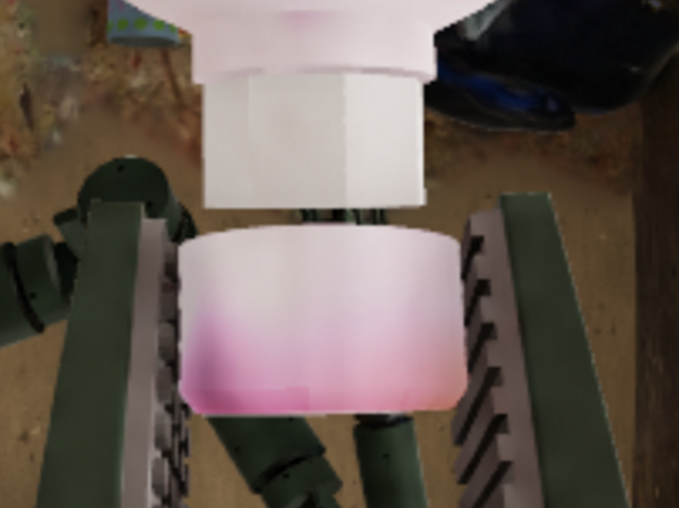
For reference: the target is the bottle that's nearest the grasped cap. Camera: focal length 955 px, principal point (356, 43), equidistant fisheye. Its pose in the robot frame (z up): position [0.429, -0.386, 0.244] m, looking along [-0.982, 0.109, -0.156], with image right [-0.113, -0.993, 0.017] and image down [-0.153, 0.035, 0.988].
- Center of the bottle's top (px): (316, 206)
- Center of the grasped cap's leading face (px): (320, 252)
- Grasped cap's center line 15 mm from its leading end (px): (323, 404)
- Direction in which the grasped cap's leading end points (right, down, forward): [-0.03, -0.92, 0.39]
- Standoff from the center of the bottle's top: 4 mm
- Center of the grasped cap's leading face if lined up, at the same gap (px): (317, 251)
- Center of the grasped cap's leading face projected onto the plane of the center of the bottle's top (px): (319, 207)
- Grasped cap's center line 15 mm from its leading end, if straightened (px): (322, 400)
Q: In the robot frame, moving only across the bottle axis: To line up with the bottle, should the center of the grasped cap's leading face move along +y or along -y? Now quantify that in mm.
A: 0 mm
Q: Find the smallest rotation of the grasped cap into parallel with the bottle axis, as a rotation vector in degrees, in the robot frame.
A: [-2, -14, 0]
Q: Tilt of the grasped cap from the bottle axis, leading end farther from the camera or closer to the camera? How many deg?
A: Farther, 14°
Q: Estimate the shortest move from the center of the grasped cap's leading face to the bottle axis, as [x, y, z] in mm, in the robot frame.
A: [-1.6, 0.5, 0.0]
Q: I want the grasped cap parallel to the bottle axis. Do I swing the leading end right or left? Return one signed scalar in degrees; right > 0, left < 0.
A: 0
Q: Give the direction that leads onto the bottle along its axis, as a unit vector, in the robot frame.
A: [0.00, 0.00, -1.00]
